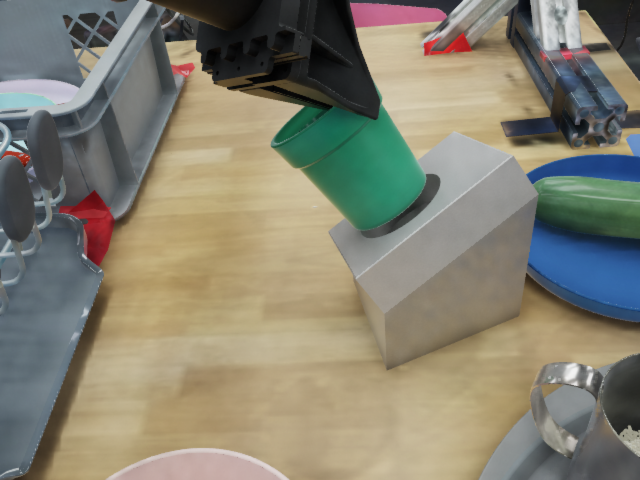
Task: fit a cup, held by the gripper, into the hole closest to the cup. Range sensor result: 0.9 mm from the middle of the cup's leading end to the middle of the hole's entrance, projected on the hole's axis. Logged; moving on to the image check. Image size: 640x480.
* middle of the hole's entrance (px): (399, 205)
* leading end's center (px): (391, 203)
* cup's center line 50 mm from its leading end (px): (346, 144)
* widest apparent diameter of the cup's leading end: 85 px
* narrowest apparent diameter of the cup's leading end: 29 px
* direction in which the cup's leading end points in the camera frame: [0.61, 0.73, 0.31]
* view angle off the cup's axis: 70°
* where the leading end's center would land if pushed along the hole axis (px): (392, 204)
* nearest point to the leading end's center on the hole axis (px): (398, 204)

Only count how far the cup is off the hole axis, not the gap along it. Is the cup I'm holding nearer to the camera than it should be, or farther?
It's farther than it should be.

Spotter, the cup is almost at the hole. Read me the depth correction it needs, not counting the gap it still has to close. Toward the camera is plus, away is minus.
+8.6 mm

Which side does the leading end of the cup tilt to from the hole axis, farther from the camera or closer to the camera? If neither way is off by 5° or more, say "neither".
neither
